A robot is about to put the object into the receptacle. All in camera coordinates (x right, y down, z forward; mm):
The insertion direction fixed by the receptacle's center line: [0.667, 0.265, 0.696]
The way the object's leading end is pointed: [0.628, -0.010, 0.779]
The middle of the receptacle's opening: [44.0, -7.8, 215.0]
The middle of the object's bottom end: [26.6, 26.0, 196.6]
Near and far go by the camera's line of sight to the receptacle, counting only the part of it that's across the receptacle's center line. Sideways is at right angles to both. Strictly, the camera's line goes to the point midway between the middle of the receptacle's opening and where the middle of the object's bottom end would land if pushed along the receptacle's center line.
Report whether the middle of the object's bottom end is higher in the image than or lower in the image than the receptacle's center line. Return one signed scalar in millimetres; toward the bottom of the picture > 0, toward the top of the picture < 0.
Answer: 37.5

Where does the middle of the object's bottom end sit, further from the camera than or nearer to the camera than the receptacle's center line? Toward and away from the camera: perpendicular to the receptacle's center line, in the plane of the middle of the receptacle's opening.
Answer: Nearer

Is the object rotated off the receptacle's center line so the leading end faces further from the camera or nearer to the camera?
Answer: Further

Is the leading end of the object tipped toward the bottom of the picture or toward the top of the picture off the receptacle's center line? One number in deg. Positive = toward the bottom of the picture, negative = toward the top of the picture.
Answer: -14
